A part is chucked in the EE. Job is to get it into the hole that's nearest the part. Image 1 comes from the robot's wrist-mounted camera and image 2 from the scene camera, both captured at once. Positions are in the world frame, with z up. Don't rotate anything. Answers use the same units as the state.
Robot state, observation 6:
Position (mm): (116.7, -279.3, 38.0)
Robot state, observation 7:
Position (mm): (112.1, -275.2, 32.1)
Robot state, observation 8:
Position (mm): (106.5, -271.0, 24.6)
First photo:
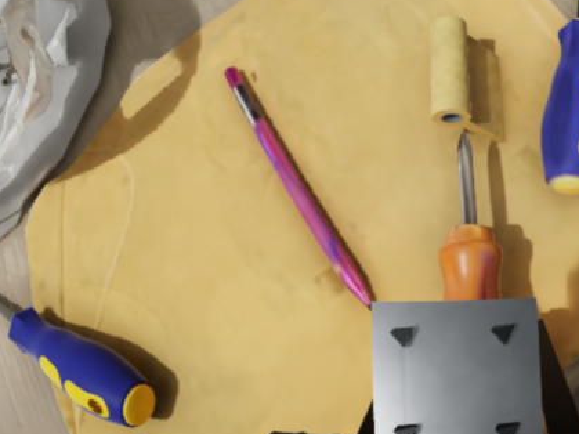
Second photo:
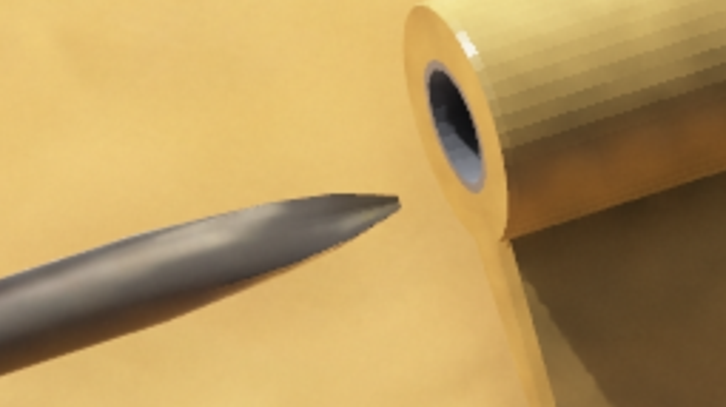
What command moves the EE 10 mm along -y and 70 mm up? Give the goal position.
(106.5, -281.0, 94.6)
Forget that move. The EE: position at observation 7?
(112.1, -275.2, 32.1)
